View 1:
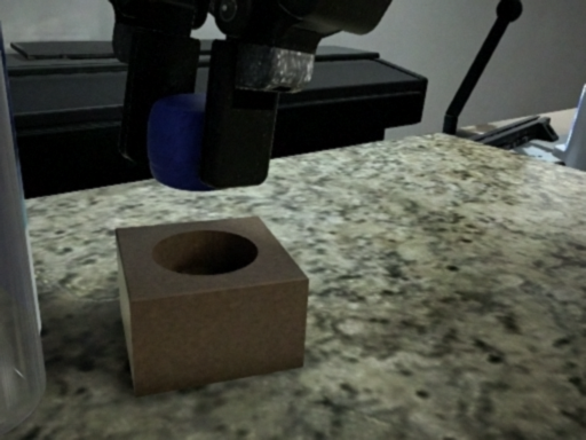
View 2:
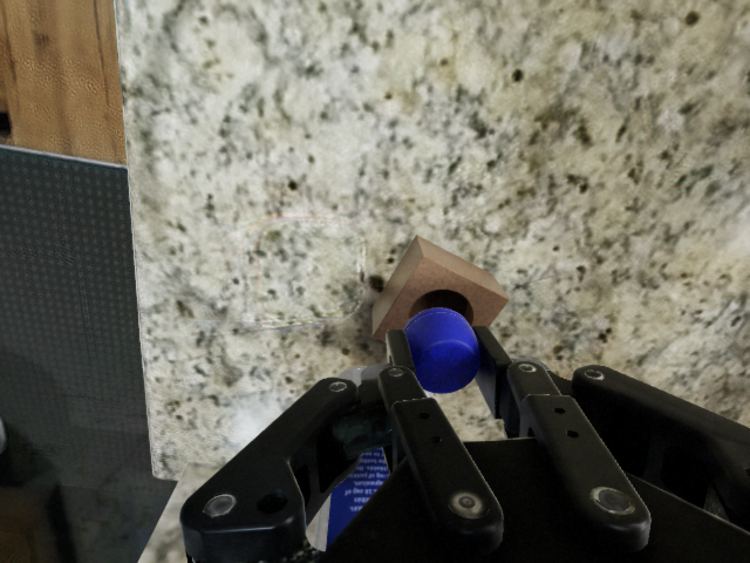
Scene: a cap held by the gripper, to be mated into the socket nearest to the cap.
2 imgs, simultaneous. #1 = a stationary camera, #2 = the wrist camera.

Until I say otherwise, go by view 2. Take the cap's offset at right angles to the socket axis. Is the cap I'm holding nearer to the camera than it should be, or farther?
It's nearer than it should be.
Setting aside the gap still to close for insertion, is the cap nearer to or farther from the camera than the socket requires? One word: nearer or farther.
nearer
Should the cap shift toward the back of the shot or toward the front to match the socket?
Toward the back
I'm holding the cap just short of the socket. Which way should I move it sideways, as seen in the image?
Right.
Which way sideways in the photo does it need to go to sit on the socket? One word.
right
